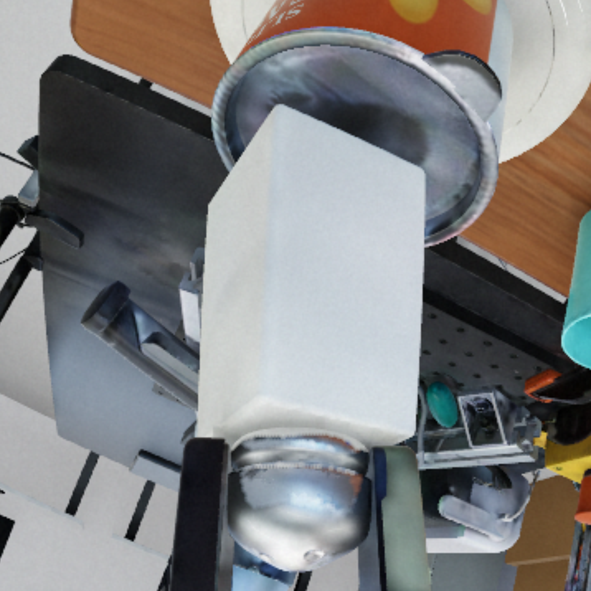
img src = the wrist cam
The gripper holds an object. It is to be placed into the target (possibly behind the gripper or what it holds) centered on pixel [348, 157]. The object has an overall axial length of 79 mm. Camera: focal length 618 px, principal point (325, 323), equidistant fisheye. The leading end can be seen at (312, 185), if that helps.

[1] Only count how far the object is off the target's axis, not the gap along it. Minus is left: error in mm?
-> -5.0 mm
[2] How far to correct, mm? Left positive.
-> -5.0 mm
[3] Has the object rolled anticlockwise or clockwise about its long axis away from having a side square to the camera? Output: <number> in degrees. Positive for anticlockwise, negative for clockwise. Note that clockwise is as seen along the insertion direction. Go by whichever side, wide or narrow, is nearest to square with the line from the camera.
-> -28
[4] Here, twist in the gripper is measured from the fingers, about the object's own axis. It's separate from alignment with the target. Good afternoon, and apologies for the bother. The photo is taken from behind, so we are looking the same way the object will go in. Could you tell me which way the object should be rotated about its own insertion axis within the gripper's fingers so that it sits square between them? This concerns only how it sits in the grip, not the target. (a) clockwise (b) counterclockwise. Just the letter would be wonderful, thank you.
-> b
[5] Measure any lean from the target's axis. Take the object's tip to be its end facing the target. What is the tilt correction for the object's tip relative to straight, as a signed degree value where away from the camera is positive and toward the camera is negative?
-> -4°
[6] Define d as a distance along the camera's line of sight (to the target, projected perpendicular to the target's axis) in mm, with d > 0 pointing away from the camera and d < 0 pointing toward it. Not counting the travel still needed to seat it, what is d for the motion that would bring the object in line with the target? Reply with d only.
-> -4.7
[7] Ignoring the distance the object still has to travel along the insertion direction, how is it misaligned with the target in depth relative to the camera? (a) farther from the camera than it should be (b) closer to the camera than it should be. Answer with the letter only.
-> a
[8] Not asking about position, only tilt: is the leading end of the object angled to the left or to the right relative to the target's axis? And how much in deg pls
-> Left, 14 degrees
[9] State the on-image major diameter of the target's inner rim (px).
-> 265 px
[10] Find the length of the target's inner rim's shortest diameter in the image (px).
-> 185 px
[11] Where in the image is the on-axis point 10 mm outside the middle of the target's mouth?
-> (336, 189)
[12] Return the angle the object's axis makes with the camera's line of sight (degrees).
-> 47 degrees
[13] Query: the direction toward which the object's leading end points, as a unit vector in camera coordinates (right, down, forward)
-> [0.02, -0.86, 0.51]
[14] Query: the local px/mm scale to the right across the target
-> 4.6
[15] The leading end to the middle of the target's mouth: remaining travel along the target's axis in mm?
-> 7.2 mm
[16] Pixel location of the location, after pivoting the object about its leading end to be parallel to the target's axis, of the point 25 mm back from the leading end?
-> (276, 276)
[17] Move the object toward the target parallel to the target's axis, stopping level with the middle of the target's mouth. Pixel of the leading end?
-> (322, 162)
